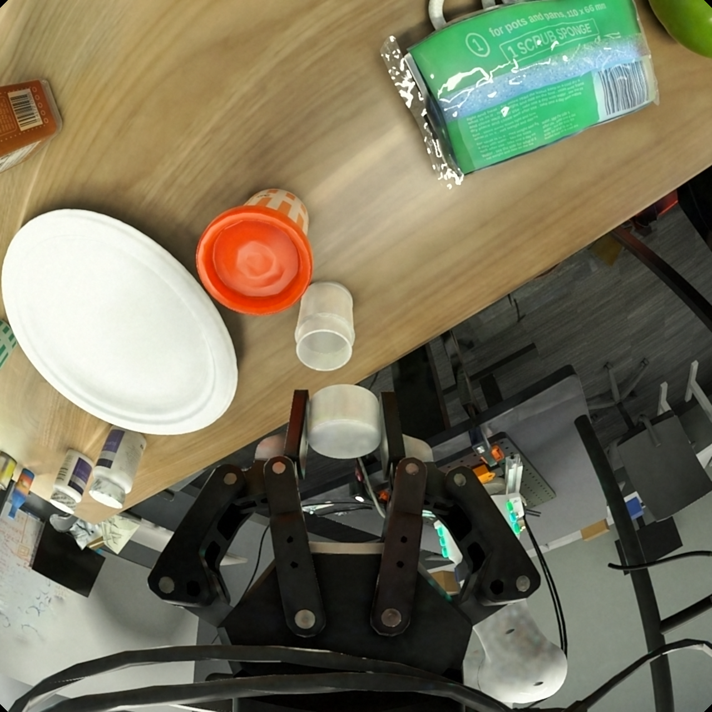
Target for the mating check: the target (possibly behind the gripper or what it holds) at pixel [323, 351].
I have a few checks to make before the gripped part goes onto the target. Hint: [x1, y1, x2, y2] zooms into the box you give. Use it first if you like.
[270, 320, 460, 510]
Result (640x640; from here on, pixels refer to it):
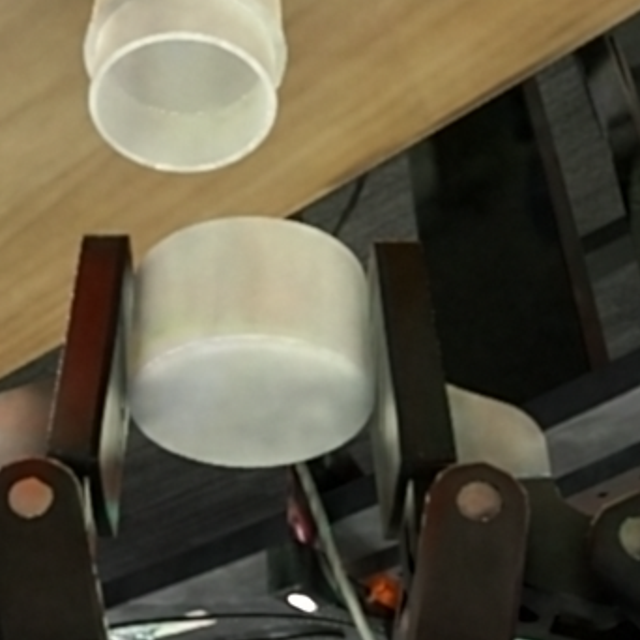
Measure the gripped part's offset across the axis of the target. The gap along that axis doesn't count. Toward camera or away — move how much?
4.1 mm toward the camera.
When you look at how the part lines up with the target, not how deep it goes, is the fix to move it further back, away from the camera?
No
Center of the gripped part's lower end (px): x=249, y=291
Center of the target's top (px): x=181, y=107
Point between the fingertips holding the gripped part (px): x=249, y=276
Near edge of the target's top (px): x=182, y=32
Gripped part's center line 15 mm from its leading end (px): x=250, y=381
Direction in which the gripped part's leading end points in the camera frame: [-0.03, -0.70, 0.71]
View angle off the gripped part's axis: 53°
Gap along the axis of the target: 33.2 mm
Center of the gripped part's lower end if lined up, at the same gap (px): x=171, y=270
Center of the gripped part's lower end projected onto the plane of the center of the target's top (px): x=249, y=128
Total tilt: 1°
